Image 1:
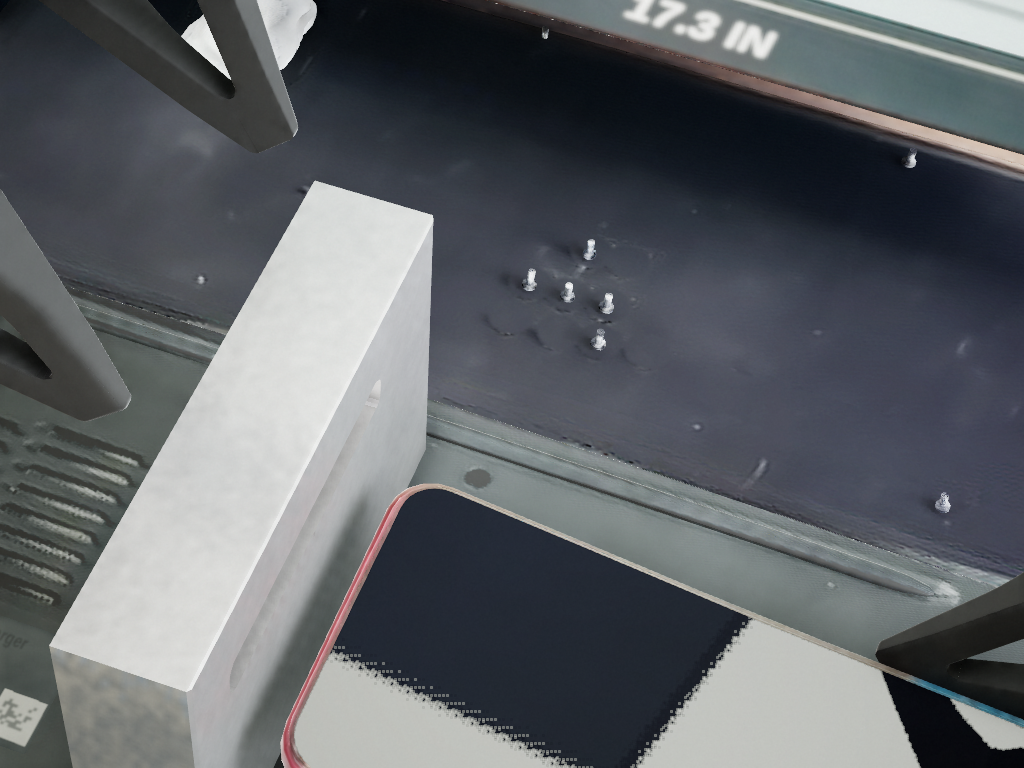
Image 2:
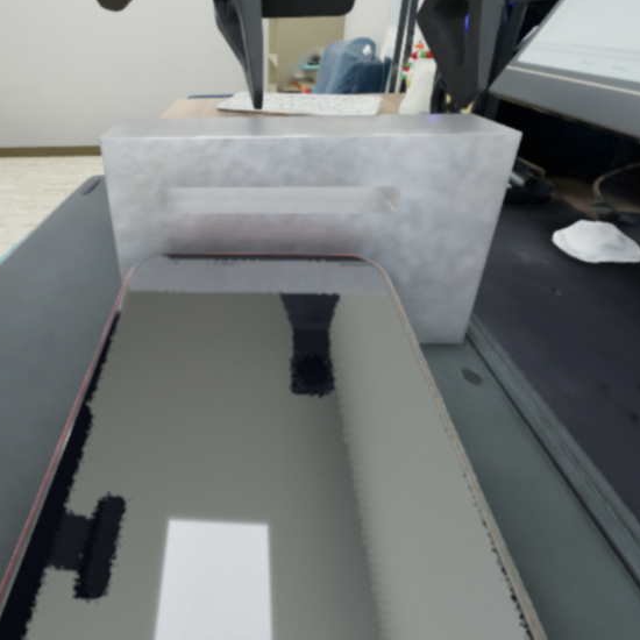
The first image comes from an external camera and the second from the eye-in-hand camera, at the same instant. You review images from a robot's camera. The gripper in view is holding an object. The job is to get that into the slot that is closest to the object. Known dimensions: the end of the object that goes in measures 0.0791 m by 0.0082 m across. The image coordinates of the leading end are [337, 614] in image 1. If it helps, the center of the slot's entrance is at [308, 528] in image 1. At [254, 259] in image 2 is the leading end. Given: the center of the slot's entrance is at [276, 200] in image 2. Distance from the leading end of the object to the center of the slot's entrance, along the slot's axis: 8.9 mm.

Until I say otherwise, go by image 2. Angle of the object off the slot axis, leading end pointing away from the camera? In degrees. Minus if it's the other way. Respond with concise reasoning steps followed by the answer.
If it were straight, the object would be seen about 33° from end-on
It's seen about 41° from end-on
Its rear end leans 41 - 33 = 8° away from the camera, so its leading end points towards the camera
Final answer: -8

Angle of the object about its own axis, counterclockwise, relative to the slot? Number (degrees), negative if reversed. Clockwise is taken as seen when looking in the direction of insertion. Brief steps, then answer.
Across its leading end, its midline runs from [153, 258] to [358, 259]
Matched to the slot, that would run from [153, 259] to [358, 259]
So it's rolled about 0°
Final answer: 0

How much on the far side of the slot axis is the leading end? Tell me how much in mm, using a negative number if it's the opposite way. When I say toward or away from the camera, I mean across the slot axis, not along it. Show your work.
Image 2: leading end at [254, 259], slot at [276, 200]
Image 1: leading end at [337, 614], slot at [308, 528]
Let g be the gap along the axis, d the offset away from image 2's camera, and s the offset to the right in image 2
s ≈ -9.0 mm
In image 2 it looks 17.6 mm out along the axis: 0.42 g + 0.9 d + 0.08 s = 17.6
In image 1 it looks 11.1 mm out along the axis: 0.97 g + 0.21 d + 0.11 s = 11.1
Solving: g = 9.0 mm, d = 16.2 mm
Final answer: 16.2
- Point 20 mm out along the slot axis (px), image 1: [400, 557]
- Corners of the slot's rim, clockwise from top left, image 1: [380, 372], [380, 400], [230, 698], [228, 672]
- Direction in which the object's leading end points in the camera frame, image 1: [-0.93, -0.36, 0.07]
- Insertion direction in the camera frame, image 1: [-0.94, -0.29, 0.17]
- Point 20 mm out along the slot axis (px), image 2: [281, 229]
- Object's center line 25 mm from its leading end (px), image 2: [257, 320]
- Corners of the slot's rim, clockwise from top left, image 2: [153, 187], [403, 186], [398, 213], [156, 213]
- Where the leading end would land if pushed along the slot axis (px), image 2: [254, 245]
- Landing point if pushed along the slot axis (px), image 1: [297, 601]
